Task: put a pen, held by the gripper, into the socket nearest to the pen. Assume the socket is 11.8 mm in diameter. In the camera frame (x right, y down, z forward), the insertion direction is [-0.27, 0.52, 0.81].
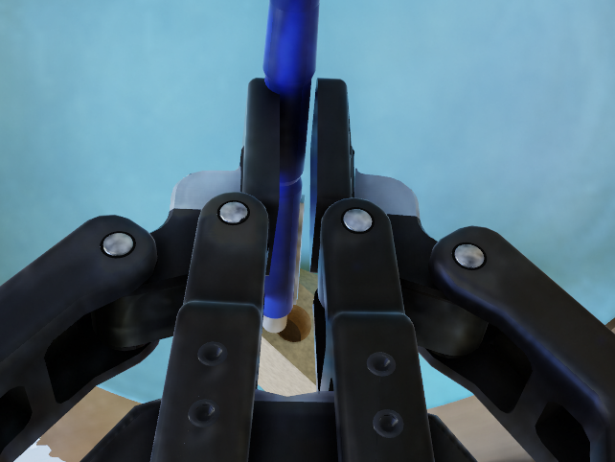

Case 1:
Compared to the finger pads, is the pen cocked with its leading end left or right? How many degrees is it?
0°
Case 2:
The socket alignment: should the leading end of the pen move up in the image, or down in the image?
Up
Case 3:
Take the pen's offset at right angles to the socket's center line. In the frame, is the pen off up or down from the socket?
down
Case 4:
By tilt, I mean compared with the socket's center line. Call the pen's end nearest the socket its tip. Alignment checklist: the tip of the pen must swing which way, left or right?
left
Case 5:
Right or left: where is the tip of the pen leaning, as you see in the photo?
right
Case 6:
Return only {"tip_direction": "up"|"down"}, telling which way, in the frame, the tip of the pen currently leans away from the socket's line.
{"tip_direction": "down"}
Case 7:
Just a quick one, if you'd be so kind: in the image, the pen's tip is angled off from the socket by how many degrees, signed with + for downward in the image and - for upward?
+16°
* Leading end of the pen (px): [274, 324]
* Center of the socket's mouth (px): [292, 323]
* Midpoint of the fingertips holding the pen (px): [285, 109]
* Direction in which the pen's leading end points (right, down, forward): [-0.06, 0.75, 0.66]
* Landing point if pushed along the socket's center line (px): [264, 337]
